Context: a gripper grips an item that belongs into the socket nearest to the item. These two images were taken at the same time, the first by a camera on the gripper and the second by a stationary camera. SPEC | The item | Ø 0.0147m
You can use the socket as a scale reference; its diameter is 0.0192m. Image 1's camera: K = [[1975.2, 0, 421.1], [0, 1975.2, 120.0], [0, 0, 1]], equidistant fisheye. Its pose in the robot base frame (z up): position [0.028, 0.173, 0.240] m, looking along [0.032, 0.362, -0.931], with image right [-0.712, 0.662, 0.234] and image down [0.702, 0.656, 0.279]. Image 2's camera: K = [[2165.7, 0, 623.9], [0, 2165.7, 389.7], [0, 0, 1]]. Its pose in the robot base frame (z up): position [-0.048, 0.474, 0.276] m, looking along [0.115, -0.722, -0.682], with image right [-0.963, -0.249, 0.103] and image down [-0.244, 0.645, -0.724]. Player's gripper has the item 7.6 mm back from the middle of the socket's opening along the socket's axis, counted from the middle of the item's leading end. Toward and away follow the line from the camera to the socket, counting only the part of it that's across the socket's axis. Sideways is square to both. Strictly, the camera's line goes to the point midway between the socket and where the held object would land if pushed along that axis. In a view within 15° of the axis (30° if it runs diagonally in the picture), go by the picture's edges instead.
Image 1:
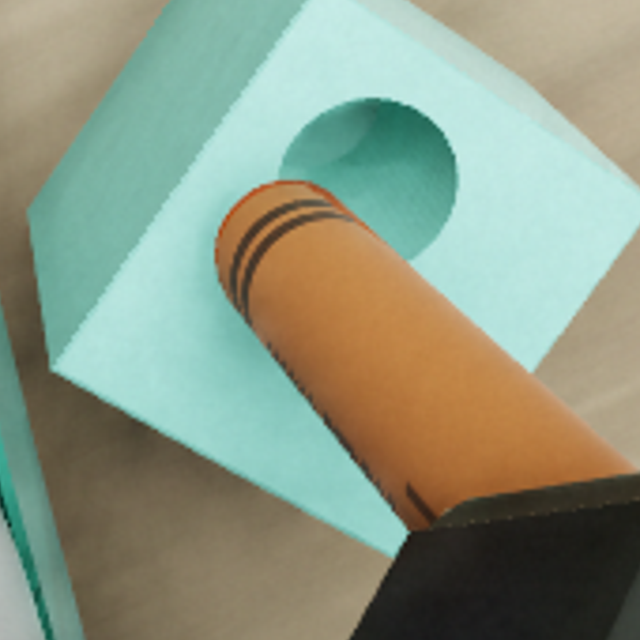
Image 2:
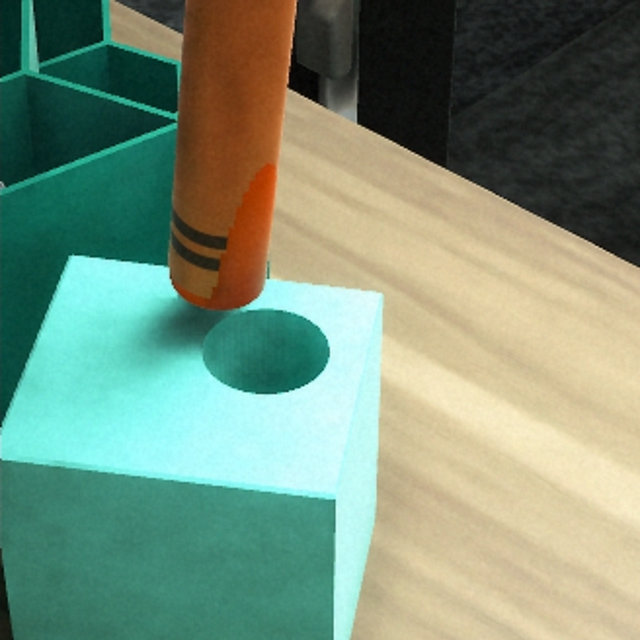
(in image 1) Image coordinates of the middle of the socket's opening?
[368, 187]
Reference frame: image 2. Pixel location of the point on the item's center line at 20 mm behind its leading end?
[226, 180]
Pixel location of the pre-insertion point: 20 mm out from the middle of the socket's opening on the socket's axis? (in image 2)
[264, 249]
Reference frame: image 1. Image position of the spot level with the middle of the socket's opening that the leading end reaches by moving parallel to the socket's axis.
[271, 222]
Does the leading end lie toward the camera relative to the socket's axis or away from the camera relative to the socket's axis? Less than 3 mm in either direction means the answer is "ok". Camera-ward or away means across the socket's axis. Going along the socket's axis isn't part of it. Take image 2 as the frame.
Away
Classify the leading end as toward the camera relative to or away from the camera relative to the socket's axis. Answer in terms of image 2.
Away
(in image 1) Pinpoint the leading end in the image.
[283, 247]
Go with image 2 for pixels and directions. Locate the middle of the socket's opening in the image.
[266, 350]
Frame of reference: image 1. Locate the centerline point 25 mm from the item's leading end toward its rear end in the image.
[358, 328]
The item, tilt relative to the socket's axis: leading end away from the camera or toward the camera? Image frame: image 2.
Away
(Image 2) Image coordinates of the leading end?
[217, 278]
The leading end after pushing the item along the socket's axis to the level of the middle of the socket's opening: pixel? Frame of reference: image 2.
[218, 316]
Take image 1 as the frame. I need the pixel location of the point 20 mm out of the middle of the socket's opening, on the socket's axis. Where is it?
[412, 253]
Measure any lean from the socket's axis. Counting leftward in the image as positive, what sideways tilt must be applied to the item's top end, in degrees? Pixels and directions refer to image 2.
5°
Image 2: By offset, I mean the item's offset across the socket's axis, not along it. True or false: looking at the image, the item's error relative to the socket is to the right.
False
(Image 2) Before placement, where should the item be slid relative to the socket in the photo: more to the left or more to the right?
It should be slid more to the right.
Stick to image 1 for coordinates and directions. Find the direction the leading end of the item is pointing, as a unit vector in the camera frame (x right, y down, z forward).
[-0.32, -0.22, 0.92]
